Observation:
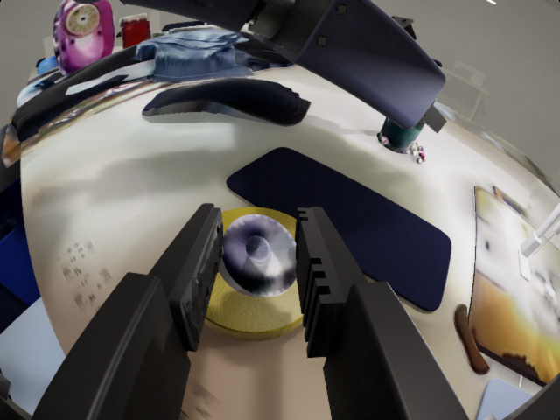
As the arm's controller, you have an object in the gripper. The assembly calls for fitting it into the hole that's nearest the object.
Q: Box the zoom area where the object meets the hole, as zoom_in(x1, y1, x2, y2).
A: zoom_in(140, 170, 370, 400)
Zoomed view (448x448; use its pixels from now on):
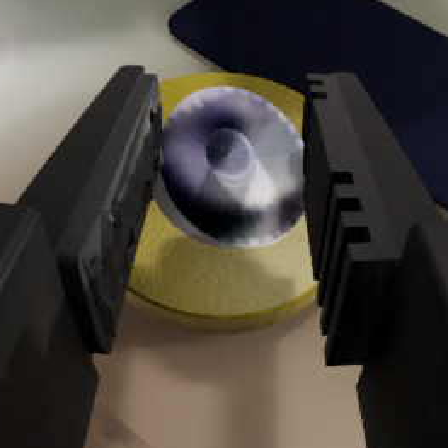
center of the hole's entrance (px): [220, 175]
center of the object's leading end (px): [238, 175]
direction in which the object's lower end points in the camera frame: [-0.05, 0.31, 0.95]
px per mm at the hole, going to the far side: 3.8
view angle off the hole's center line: 32 degrees
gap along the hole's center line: 23.3 mm
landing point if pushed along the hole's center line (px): [233, 235]
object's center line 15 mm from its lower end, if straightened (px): [243, 117]
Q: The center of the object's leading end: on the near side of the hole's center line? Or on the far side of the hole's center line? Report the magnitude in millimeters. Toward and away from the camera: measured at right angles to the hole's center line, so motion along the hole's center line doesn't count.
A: near side, 14.7 mm
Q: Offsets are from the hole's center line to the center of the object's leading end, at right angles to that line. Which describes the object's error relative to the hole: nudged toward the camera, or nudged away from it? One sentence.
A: It's nudged toward the camera.
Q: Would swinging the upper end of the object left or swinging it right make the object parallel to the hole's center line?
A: right
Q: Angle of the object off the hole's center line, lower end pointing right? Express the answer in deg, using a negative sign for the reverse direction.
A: 3
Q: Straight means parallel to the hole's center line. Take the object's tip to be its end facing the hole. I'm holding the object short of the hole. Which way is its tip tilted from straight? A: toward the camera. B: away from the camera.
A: B
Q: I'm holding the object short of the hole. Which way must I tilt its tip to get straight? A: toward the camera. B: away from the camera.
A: A
